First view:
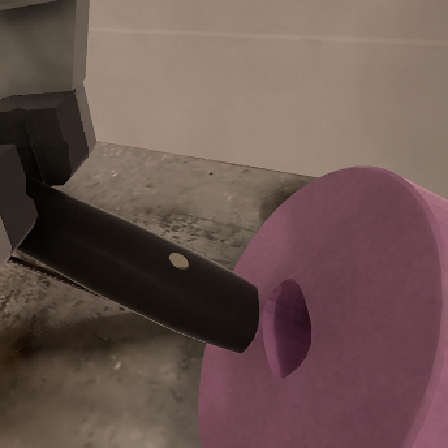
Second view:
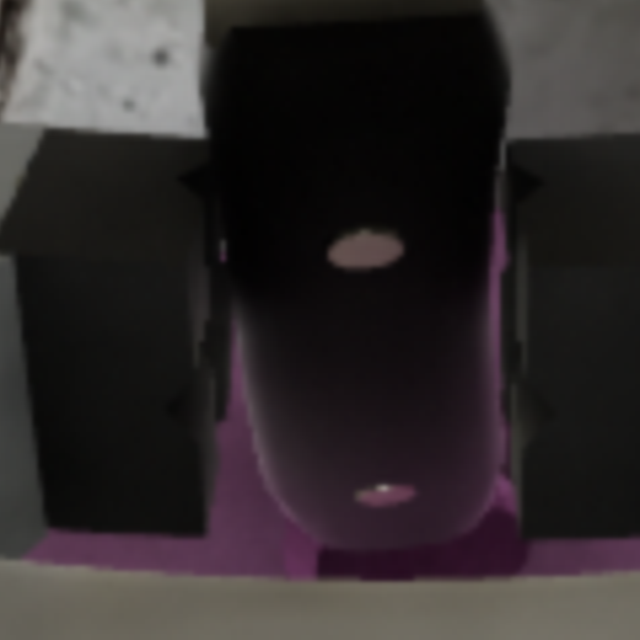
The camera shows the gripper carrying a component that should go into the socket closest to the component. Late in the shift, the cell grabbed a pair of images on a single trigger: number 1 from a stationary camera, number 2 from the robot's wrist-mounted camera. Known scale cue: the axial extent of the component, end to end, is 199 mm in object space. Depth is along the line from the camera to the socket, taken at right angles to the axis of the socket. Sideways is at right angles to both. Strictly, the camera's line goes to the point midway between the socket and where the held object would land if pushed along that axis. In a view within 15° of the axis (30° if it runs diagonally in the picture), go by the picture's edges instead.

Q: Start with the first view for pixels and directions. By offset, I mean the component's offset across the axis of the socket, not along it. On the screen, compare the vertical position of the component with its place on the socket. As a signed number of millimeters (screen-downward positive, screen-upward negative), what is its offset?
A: +2 mm
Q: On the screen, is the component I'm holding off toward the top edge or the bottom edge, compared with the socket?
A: bottom
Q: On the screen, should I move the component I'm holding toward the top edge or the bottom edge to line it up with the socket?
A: top
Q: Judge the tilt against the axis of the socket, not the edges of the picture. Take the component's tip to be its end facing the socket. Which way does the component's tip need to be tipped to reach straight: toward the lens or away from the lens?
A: Away from the lens, by 8°.
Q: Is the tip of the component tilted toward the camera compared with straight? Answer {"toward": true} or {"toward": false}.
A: {"toward": true}
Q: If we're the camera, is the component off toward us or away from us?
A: away from us
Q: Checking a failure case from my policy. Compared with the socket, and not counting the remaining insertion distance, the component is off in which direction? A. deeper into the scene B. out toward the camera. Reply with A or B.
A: A
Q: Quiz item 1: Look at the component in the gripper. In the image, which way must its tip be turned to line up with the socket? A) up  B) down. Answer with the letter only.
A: A
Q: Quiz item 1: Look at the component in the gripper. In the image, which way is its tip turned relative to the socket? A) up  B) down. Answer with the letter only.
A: B
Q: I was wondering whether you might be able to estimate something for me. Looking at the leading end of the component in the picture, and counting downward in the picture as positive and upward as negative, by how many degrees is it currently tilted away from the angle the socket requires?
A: +2°
